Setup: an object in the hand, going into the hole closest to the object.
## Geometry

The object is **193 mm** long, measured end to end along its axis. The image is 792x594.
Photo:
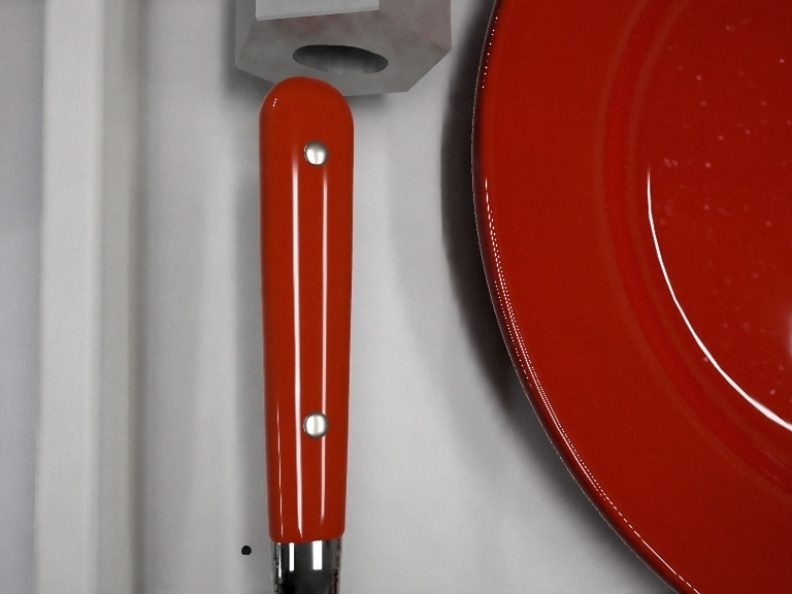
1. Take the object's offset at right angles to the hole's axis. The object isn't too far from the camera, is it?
No, it isn't.

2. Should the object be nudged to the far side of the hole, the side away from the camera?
Yes

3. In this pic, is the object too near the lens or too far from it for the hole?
Too near

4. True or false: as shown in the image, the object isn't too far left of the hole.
False
